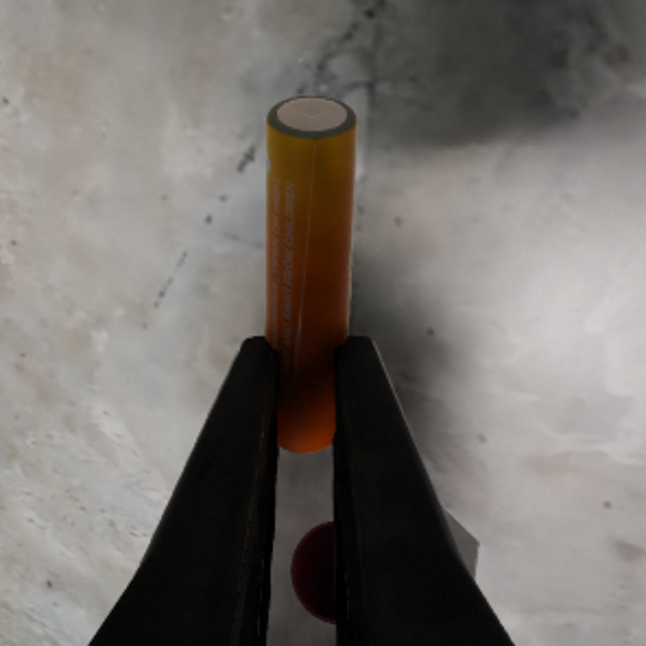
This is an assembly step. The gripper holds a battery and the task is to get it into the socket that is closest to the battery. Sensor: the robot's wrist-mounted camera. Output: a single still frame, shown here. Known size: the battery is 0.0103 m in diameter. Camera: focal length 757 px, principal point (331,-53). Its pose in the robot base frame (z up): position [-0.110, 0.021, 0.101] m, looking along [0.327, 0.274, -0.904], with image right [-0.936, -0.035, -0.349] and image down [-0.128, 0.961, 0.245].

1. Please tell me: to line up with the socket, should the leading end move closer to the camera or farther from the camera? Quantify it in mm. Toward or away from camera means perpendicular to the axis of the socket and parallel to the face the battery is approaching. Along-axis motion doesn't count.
Closer, 3.2 mm

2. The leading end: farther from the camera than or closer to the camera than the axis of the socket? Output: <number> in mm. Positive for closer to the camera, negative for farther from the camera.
-3.2

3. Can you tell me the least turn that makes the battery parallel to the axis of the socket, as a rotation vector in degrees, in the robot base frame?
[0, 0, 0]

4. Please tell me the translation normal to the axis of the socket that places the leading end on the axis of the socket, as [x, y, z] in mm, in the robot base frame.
[-6.1, 0.0, 1.3]

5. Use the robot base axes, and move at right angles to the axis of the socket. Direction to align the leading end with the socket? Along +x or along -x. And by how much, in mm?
-x, 6.1 mm

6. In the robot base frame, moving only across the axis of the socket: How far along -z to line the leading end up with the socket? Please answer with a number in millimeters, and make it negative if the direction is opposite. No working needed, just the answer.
-1.3

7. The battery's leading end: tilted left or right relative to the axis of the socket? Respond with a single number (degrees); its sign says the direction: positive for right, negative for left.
0.3
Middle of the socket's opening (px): (339,569)
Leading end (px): (304,426)
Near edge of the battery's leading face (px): (301,463)
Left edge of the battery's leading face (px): (264,425)
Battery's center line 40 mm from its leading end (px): (311,146)
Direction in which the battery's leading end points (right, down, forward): [-0.03, 0.96, 0.27]
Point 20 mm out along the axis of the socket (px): (345,450)
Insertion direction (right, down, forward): [-0.04, 0.96, 0.27]
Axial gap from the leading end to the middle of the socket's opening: 19.7 mm
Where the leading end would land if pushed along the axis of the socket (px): (300,542)
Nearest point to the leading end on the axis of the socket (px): (345,452)
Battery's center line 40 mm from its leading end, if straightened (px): (313,148)
